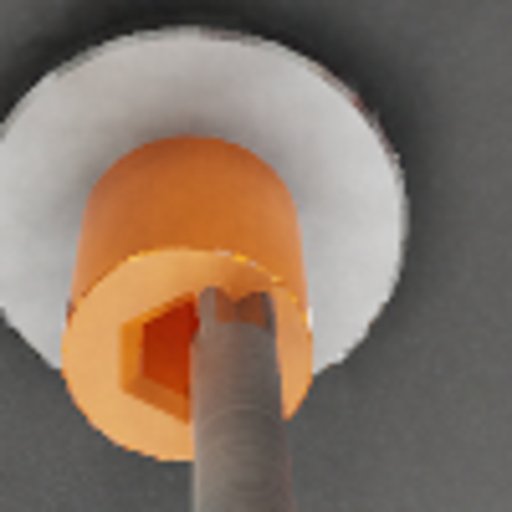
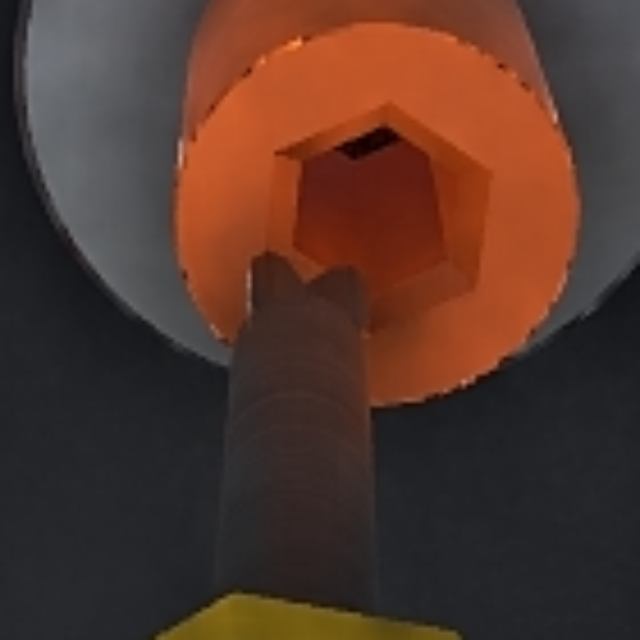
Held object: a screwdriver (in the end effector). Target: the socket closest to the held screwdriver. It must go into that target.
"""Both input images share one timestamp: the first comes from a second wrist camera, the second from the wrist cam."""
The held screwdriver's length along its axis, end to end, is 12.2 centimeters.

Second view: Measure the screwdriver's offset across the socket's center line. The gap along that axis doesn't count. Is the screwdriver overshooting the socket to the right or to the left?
left
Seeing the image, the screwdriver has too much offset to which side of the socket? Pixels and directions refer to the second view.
The left
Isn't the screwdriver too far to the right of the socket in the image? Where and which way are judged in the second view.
No
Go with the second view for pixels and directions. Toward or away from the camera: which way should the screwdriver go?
Toward the camera
